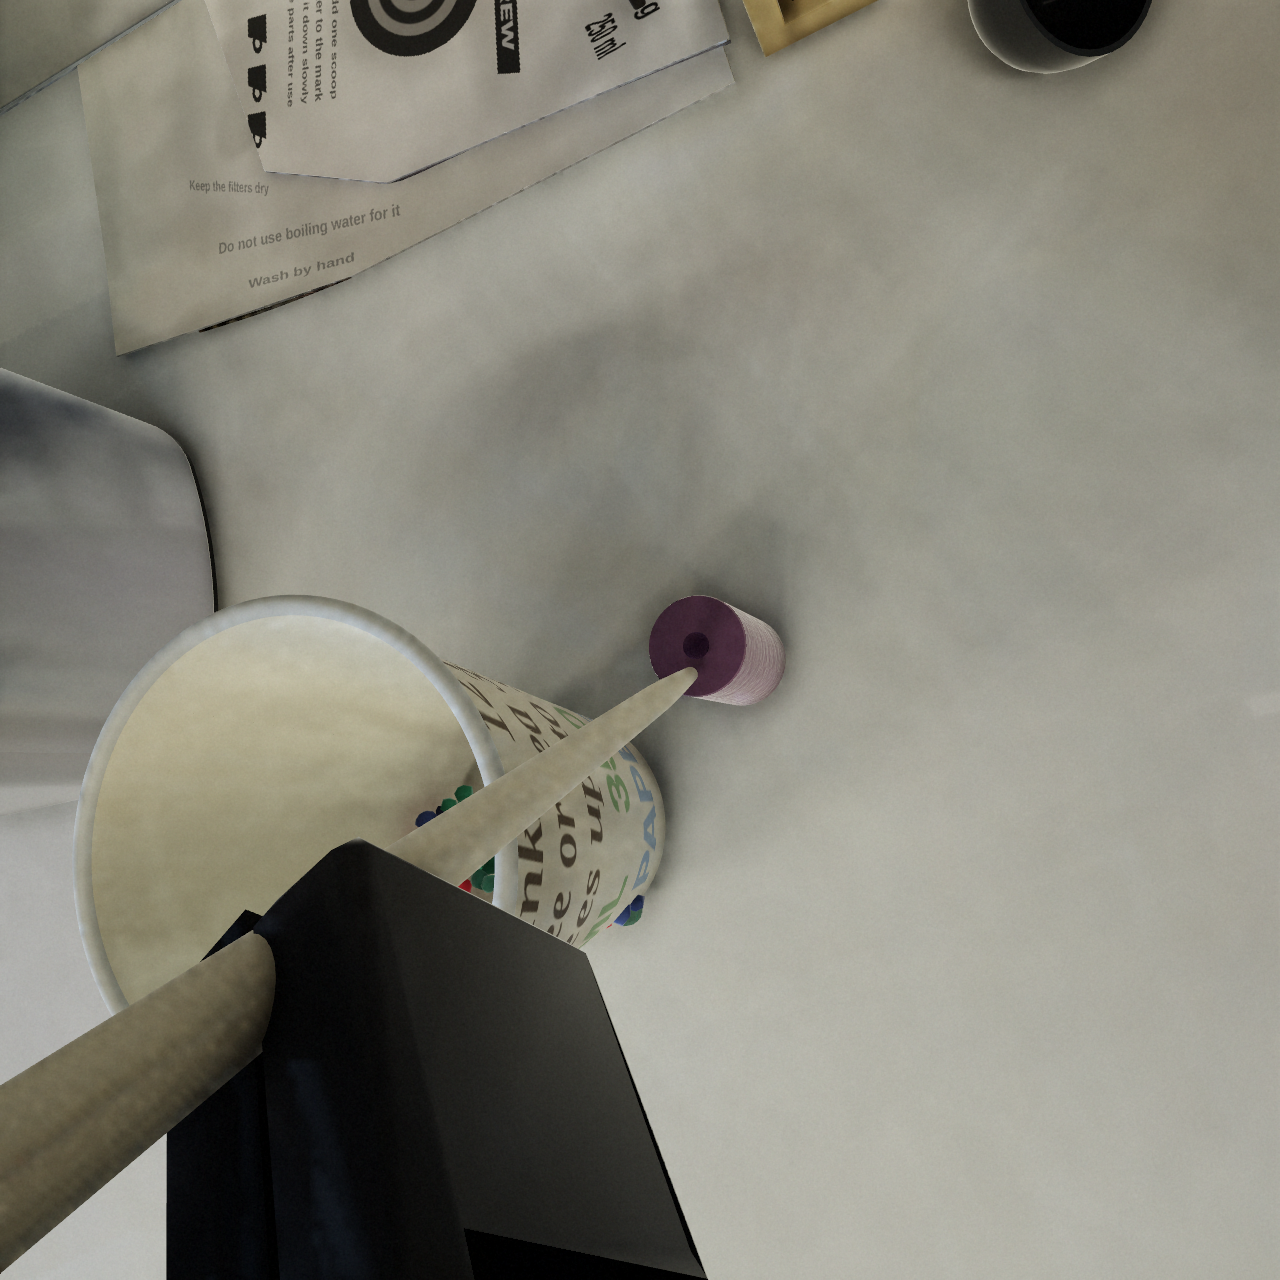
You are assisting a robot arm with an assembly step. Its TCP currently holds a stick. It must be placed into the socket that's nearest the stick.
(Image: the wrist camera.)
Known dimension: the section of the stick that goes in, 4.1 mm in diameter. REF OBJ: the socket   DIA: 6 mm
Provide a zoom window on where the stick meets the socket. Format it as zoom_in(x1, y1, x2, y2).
zoom_in(610, 610, 750, 750)
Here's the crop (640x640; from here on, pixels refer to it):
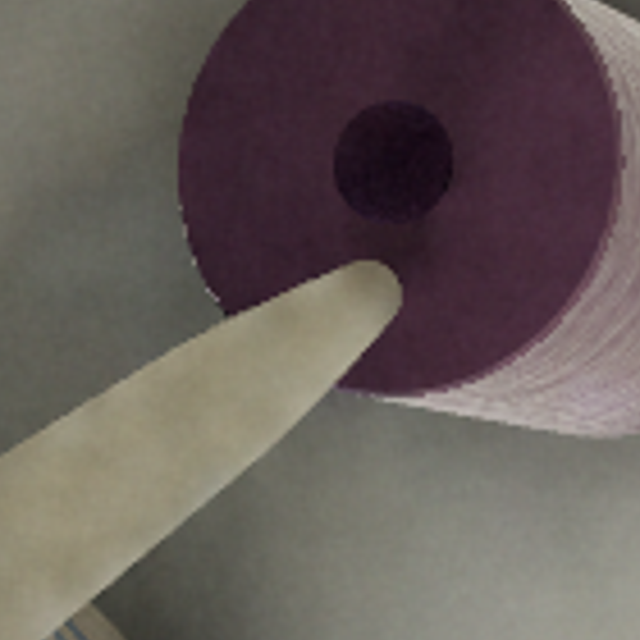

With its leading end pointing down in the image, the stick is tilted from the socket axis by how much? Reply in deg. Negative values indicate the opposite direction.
-6.0

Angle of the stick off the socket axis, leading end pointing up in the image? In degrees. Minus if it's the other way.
+6.0

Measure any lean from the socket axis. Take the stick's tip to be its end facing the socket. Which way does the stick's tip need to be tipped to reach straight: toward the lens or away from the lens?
Toward the lens, by 13.4°.

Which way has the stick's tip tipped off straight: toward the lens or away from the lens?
Away from the lens, by 13.4°.

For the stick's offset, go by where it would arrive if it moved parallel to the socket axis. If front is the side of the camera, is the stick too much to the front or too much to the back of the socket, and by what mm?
Too much to the front, 1.7 mm.

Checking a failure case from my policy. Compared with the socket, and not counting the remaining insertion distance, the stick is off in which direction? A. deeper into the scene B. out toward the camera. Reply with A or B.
B

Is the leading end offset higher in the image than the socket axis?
no

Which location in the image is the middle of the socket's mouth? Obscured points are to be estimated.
(393, 162)

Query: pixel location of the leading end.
(367, 294)

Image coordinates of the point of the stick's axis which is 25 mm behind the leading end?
(295, 346)

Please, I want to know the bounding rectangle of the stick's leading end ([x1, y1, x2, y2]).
[332, 258, 403, 329]

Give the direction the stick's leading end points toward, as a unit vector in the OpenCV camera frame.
[0.17, -0.06, 0.98]

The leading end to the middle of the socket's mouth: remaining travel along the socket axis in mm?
3.2 mm

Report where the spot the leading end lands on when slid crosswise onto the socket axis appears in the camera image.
(372, 155)

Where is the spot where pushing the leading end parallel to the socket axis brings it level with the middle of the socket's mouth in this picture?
(388, 299)

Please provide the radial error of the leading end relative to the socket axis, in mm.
6.6
